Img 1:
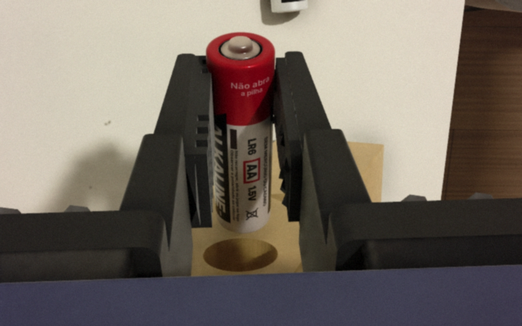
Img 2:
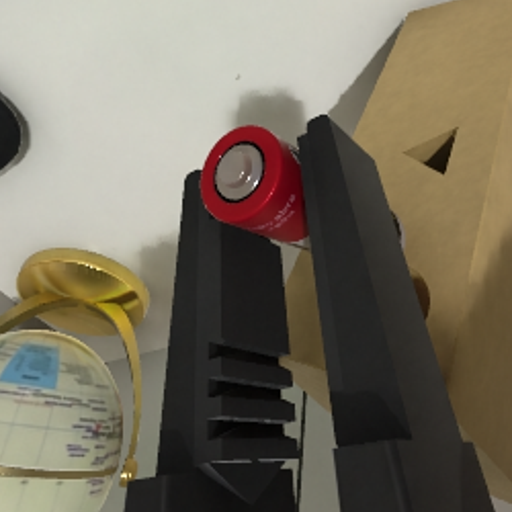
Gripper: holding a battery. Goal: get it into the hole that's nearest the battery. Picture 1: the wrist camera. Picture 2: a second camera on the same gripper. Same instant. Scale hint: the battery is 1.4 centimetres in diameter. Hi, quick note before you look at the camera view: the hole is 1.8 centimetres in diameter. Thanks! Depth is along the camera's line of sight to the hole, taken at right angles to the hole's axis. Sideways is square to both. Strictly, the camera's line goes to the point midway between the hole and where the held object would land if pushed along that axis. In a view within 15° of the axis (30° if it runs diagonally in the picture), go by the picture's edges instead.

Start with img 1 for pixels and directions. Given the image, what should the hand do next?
Tilt the battery's back end 24.4° farther from the camera, pivoting on its leading end. Move the battery 11.6 mm closer to the camera. Then slide it straight in.

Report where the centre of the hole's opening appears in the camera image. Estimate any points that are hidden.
(240, 253)

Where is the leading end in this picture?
(243, 214)

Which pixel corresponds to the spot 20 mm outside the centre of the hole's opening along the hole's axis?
(238, 175)

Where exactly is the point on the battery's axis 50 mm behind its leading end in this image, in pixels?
(240, 43)

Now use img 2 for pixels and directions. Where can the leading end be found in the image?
(374, 239)

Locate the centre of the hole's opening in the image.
(386, 304)

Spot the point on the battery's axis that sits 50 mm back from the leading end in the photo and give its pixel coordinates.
(233, 168)

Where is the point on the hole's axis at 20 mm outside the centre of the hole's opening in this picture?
(336, 246)

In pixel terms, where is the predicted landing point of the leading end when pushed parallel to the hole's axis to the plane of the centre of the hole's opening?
(386, 253)

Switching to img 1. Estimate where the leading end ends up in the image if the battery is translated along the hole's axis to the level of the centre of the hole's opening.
(243, 233)
